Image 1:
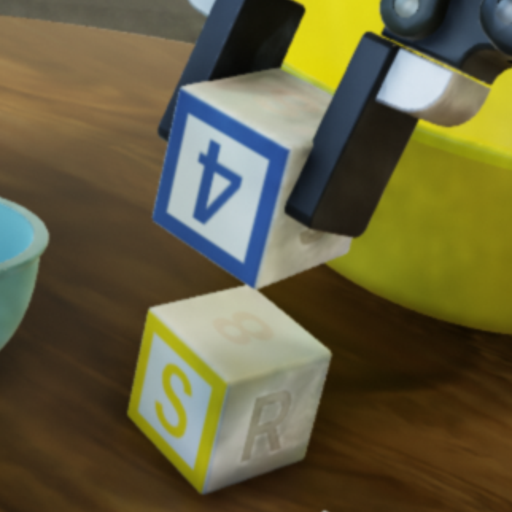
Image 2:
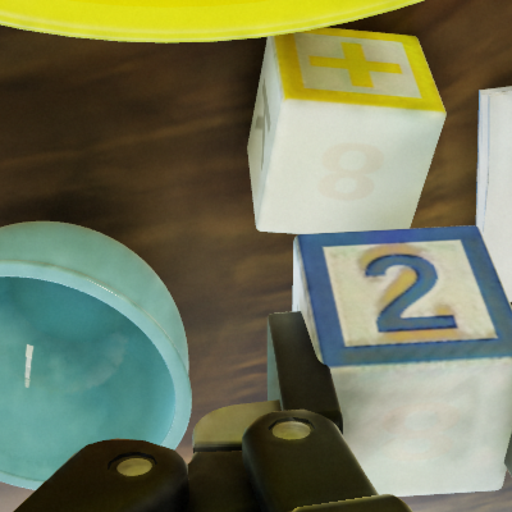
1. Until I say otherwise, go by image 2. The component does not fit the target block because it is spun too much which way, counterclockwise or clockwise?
counterclockwise

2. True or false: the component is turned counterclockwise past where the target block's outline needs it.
True

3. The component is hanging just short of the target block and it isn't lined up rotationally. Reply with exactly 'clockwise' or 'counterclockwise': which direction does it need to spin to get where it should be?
clockwise

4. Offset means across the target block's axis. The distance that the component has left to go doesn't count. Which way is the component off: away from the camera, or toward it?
away
